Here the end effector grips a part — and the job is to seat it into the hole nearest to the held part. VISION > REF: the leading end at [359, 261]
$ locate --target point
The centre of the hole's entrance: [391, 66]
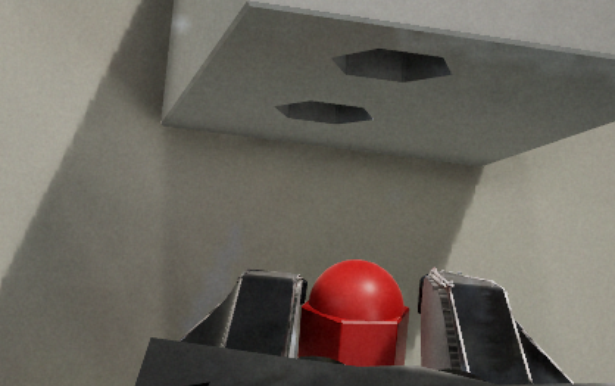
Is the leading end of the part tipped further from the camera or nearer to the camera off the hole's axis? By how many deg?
nearer, 19°
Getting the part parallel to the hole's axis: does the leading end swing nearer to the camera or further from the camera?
further
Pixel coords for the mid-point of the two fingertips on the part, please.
[356, 277]
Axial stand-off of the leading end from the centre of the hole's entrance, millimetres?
30.2 mm
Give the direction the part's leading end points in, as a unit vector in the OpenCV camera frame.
[0.06, -0.99, -0.16]
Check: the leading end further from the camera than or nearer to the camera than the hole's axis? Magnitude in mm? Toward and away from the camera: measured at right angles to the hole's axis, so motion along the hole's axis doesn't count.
nearer, 5.7 mm
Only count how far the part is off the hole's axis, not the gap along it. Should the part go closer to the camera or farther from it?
Farther
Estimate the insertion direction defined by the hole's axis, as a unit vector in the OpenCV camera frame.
[0.09, -0.98, 0.17]
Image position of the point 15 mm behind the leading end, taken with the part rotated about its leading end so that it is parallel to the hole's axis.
[352, 368]
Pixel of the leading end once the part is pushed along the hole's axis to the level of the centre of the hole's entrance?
[374, 55]
